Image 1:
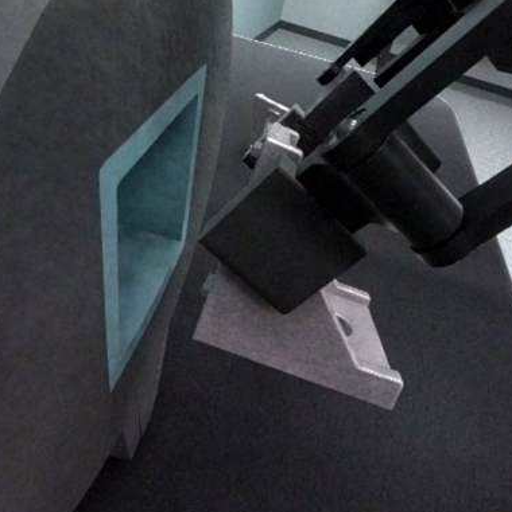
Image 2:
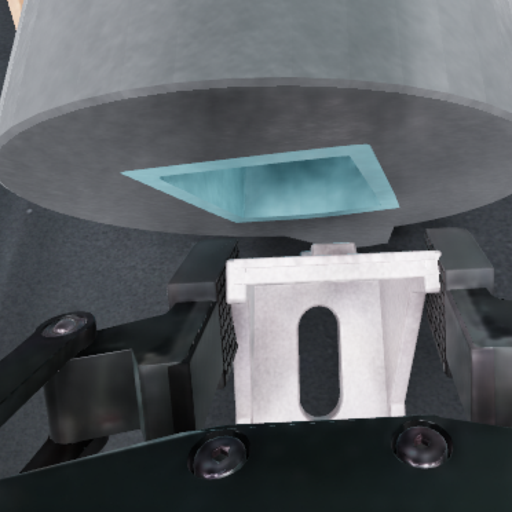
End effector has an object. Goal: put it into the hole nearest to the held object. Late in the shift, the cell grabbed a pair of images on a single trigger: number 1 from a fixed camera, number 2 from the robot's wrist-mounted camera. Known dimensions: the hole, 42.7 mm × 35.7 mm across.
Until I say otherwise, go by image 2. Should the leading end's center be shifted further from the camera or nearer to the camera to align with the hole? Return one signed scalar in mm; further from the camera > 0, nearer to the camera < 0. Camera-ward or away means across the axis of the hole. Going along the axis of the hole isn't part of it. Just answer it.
2
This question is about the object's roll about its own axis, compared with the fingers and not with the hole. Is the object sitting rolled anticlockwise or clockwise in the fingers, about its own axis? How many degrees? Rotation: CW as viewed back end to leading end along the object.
Clockwise, 8.6°
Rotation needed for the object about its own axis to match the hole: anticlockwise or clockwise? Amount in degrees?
Anticlockwise, 19.9°
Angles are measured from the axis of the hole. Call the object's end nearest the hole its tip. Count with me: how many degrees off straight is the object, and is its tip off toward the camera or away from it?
5.8 degrees, toward the camera.
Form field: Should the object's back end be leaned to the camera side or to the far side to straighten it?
The back end should be leaned 5.8° to the camera side.
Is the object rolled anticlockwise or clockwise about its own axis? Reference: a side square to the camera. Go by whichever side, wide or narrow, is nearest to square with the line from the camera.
Clockwise
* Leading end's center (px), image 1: (227, 219)
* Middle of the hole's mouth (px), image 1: (160, 226)
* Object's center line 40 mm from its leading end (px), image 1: (403, 283)
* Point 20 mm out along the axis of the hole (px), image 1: (260, 252)
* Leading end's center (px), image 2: (323, 247)
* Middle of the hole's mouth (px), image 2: (286, 194)
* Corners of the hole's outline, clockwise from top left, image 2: (154, 176), (349, 154), (384, 207), (246, 219)
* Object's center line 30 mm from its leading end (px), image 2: (328, 416)
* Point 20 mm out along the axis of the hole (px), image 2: (287, 294)
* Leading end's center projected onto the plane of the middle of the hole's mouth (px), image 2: (321, 190)
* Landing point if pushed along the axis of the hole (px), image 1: (173, 204)
